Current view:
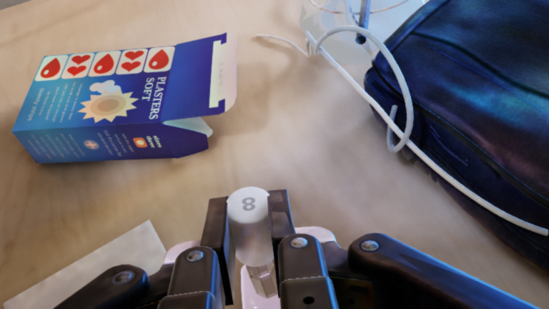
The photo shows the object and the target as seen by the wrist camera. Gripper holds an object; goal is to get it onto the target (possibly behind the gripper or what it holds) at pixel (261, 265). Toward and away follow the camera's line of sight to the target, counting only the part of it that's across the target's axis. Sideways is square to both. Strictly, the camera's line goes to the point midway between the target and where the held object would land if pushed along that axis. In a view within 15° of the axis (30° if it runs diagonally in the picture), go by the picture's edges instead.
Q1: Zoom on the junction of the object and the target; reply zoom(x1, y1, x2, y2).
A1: zoom(190, 150, 340, 300)
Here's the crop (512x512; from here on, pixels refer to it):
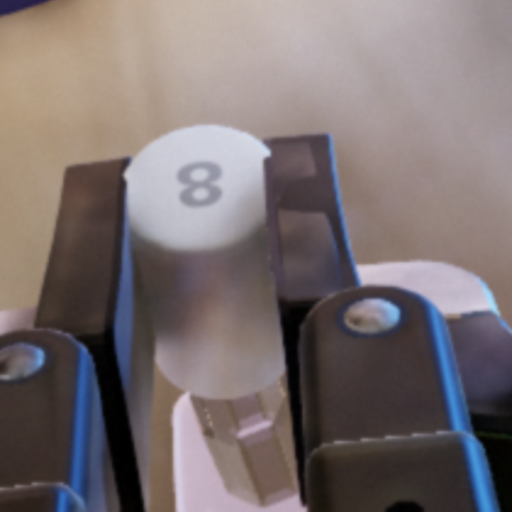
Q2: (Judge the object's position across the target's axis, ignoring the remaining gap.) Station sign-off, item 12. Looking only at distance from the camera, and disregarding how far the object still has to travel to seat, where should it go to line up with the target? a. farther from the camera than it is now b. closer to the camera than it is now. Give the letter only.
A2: b
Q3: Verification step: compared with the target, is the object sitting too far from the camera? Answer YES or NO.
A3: YES
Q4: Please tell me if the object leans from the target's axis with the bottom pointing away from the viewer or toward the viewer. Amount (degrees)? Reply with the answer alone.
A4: toward, 10°
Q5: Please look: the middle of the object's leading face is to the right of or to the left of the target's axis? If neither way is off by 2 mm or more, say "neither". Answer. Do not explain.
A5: neither
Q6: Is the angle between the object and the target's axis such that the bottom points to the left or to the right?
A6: left
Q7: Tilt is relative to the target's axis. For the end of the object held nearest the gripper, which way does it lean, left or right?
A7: right
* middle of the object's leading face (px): (226, 333)
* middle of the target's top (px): (242, 395)
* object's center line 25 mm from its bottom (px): (202, 199)
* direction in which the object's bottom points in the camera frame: [0.07, 0.71, 0.70]
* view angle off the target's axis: 22°
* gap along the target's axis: 15.8 mm
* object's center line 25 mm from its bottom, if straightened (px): (192, 238)
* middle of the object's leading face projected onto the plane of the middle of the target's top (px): (244, 382)
